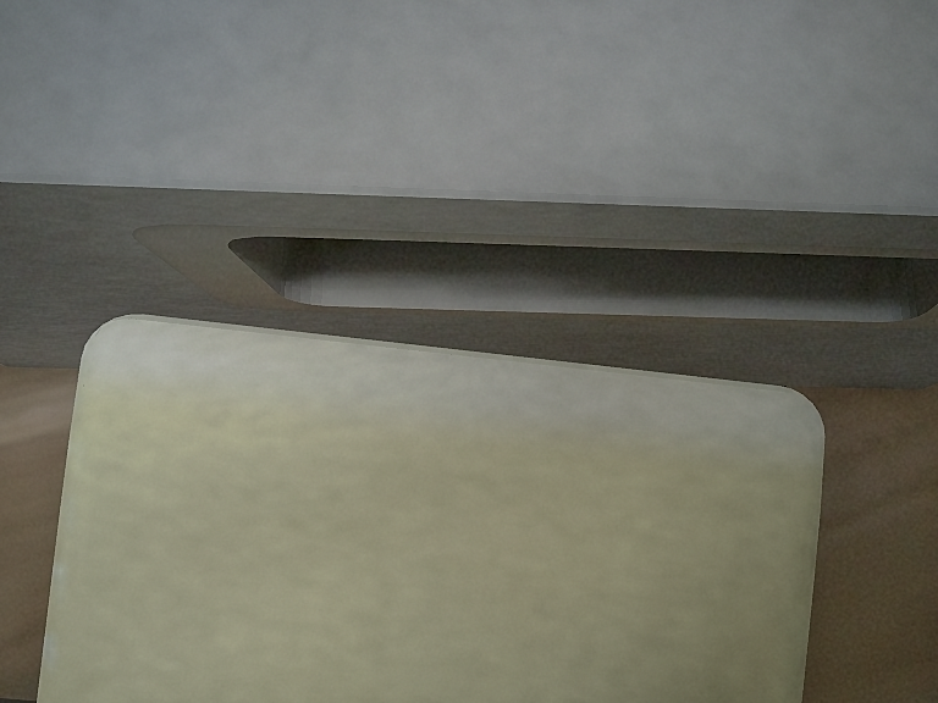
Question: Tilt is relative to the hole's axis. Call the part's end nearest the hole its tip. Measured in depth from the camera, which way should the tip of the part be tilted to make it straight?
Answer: Away from the camera
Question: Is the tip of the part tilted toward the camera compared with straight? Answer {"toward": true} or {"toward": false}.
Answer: {"toward": true}
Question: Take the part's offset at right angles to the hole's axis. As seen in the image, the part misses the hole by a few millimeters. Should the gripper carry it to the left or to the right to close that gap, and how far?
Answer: To the right, 13.6 mm
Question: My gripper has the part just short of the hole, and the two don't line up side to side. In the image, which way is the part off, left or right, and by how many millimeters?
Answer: Left, 13.6 mm
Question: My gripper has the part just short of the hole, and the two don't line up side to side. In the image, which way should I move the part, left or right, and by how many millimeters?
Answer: Right, 13.6 mm
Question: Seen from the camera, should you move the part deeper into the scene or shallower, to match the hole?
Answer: Deeper
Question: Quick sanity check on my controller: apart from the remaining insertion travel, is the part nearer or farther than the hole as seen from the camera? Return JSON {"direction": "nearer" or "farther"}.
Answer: {"direction": "nearer"}
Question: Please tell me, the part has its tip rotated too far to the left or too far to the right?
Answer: Too far to the right.
